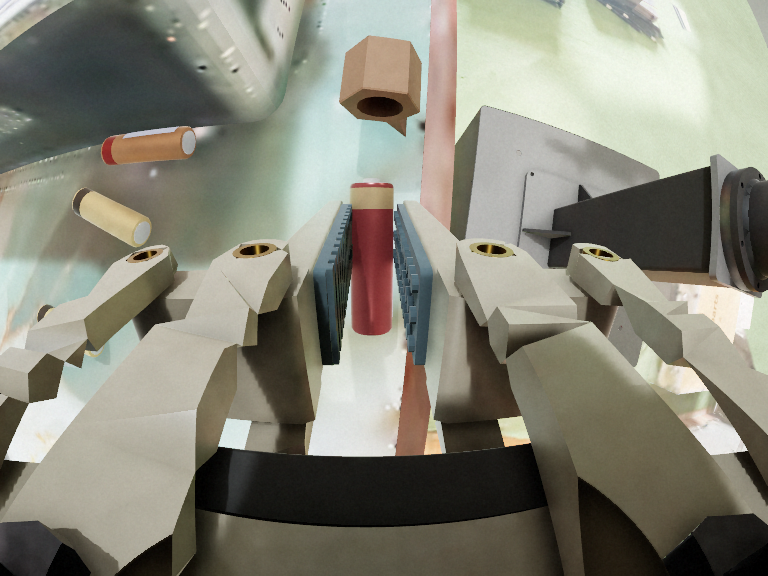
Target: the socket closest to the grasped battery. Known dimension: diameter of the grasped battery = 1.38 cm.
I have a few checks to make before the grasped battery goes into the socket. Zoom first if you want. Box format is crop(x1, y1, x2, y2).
crop(190, 20, 550, 380)
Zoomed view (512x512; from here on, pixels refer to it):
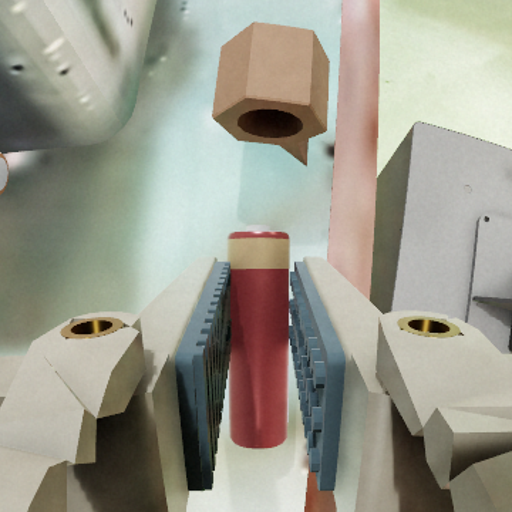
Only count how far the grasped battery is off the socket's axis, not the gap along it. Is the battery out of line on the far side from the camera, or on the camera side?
On the far side from the camera, 3.9 mm.
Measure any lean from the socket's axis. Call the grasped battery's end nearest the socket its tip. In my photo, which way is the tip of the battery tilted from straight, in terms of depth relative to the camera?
Toward the camera
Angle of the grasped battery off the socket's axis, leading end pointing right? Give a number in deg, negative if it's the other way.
-4
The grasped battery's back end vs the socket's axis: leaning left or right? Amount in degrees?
right, 4°
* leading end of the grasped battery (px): [258, 226]
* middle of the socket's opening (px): [270, 124]
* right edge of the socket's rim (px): [303, 127]
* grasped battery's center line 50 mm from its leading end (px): [258, 440]
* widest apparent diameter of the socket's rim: 66 px
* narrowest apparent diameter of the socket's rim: 28 px
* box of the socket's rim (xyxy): [237, 109, 302, 137]
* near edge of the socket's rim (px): [271, 109]
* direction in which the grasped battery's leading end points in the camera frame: [0.00, -0.97, -0.24]
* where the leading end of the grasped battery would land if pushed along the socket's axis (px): [265, 131]
